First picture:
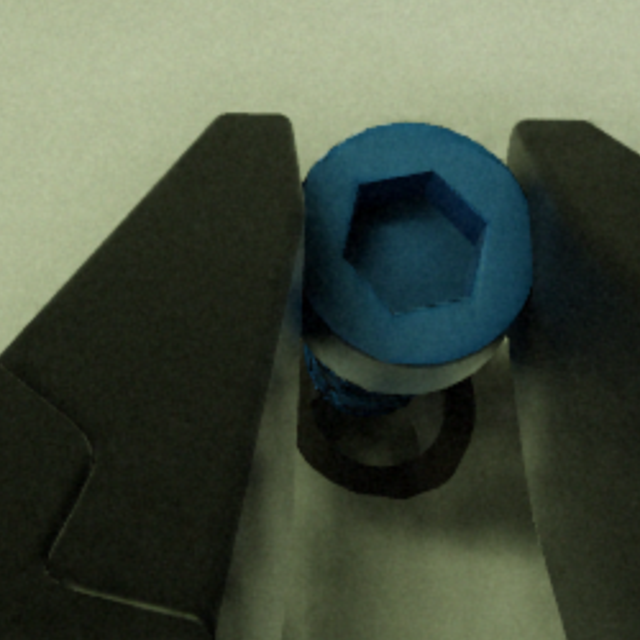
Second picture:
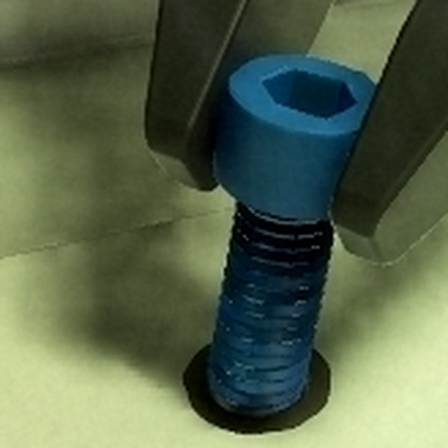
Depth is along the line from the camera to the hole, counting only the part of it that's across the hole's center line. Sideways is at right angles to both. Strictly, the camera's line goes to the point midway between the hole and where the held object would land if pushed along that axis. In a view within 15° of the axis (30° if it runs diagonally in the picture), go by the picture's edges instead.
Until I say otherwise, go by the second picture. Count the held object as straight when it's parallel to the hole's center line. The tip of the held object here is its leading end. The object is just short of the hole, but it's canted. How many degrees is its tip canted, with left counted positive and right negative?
+8°
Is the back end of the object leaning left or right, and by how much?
Right, 8°
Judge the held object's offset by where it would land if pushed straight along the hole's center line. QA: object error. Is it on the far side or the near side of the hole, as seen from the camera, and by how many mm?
Near side, 2.6 mm
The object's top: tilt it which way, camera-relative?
Toward the camera.
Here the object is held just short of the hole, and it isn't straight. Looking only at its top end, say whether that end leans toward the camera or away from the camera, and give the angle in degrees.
Away from the camera, 7°
